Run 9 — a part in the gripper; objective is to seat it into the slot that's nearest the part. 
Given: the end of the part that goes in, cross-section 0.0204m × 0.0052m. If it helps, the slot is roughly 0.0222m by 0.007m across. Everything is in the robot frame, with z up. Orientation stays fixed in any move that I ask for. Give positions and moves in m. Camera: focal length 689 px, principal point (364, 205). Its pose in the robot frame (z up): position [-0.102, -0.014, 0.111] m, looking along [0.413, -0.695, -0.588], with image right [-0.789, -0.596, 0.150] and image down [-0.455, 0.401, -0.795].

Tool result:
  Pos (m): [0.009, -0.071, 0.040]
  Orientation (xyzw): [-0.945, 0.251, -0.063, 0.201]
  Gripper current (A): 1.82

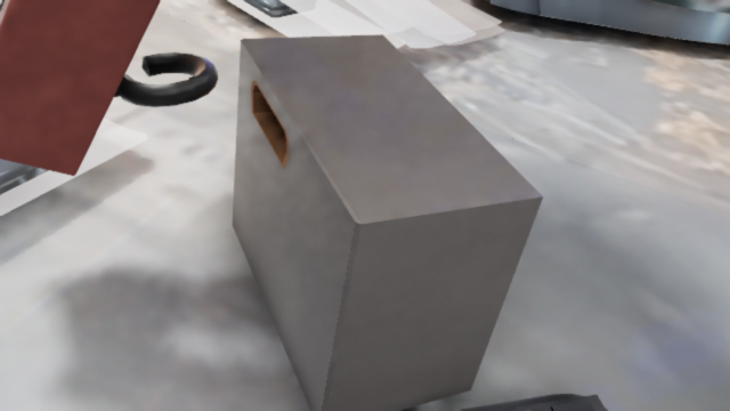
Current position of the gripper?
[0.009, -0.071, 0.040]
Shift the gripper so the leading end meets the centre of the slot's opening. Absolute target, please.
[-0.006, -0.070, 0.035]
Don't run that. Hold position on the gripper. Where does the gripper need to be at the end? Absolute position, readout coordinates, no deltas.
[0.009, -0.071, 0.040]
